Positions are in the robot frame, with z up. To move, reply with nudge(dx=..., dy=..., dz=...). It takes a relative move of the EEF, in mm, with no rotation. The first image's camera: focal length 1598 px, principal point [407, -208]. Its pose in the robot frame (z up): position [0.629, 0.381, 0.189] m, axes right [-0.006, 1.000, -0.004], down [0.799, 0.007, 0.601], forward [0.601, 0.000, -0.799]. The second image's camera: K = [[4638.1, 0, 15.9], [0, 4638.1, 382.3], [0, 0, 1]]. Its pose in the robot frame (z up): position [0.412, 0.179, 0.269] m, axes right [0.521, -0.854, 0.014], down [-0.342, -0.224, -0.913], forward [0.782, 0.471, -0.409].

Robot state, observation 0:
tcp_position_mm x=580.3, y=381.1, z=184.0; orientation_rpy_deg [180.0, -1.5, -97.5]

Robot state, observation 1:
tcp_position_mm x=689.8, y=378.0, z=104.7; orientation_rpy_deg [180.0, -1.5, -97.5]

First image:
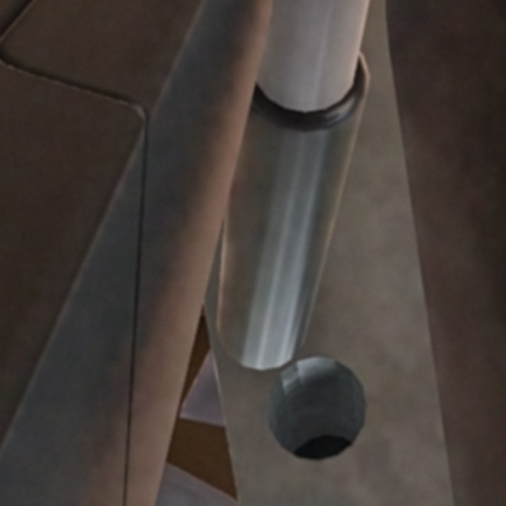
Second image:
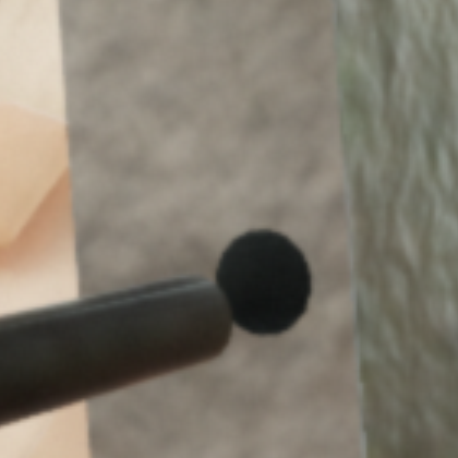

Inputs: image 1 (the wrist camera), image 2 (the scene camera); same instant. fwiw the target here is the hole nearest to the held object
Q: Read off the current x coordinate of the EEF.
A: 689.8 mm

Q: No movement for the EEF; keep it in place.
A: nudge(dx=0.0, dy=0.0, dz=0.0)

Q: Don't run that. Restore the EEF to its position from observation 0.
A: nudge(dx=-109.5, dy=3.1, dz=79.3)

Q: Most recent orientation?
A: [180.0, -1.5, -97.5]
